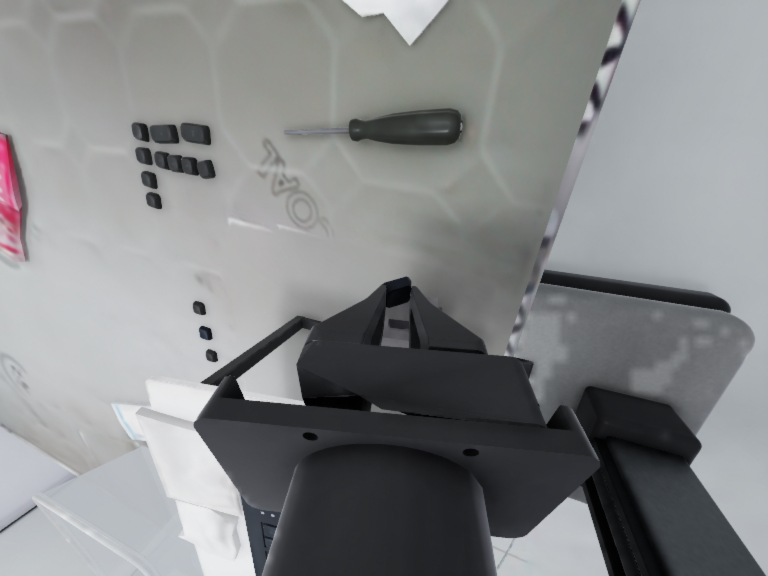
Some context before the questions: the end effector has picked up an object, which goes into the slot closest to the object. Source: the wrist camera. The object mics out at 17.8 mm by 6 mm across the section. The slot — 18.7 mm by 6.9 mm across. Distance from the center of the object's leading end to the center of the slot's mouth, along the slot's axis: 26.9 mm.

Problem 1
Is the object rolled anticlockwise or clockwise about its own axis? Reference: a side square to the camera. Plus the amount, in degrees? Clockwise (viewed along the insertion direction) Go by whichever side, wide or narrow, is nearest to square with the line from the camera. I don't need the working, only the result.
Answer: 26 degrees anticlockwise

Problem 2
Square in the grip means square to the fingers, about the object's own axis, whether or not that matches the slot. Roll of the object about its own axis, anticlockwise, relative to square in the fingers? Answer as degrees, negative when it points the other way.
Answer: 27

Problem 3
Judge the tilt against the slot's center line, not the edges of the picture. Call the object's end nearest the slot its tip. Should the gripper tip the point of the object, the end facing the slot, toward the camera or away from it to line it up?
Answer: Away from it

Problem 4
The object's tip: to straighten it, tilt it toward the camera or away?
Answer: Away, by 4°.

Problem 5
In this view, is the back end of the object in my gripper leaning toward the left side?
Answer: No

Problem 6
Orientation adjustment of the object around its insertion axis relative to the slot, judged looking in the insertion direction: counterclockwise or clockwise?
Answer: clockwise

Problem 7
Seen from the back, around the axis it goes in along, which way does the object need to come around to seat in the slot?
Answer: Clockwise

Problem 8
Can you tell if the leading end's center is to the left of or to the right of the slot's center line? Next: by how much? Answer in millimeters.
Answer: 2 mm left
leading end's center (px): (396, 303)
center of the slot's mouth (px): (400, 324)
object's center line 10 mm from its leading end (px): (397, 292)
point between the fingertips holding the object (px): (398, 293)
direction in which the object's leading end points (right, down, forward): [-0.01, 0.66, 0.75]
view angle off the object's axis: 39 degrees
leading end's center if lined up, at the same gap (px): (399, 302)
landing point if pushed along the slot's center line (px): (398, 324)
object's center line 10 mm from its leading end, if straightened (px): (395, 293)
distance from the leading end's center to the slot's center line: 2 mm
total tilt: 6 degrees
